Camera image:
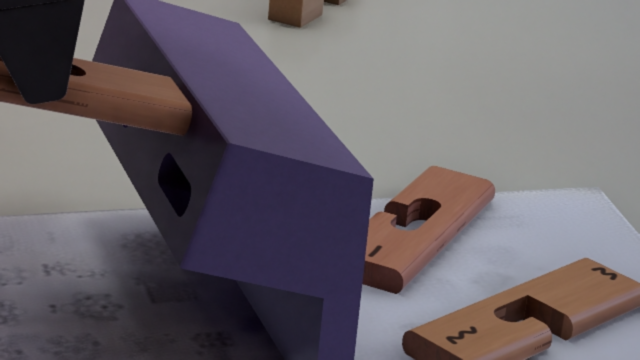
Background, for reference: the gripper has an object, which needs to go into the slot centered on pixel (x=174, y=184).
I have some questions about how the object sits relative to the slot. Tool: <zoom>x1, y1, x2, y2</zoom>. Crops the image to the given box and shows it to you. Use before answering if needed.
<zoom>0, 0, 340, 340</zoom>
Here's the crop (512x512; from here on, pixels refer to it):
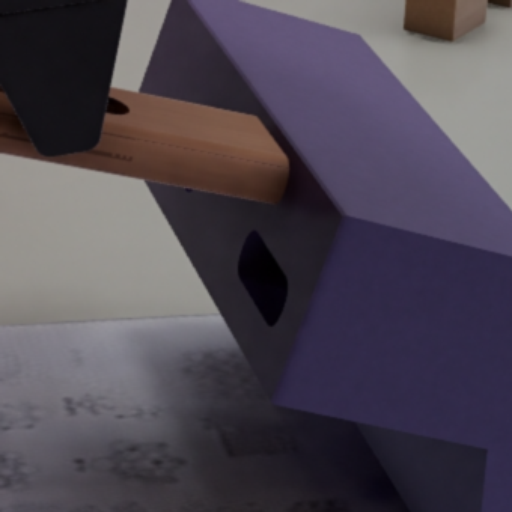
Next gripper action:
Tilt the object's tail end 3° toward the top of the picture, pivoting on its leading end. Move the object 22.1 mm toward the bottom of the picture and 9.5 mm nearer to the camera. Then slide it straight in.
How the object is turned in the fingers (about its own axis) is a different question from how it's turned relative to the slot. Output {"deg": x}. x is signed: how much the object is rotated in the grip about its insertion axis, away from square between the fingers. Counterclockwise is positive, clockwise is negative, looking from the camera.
{"deg": 2}
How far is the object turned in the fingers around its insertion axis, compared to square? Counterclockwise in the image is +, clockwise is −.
2°
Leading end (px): [264, 159]
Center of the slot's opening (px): [262, 277]
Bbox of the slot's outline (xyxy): [238, 230, 287, 326]
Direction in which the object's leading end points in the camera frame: [0.89, 0.16, 0.44]
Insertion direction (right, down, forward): [0.87, 0.21, 0.44]
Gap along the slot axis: 1.5 mm
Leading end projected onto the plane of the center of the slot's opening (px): [272, 161]
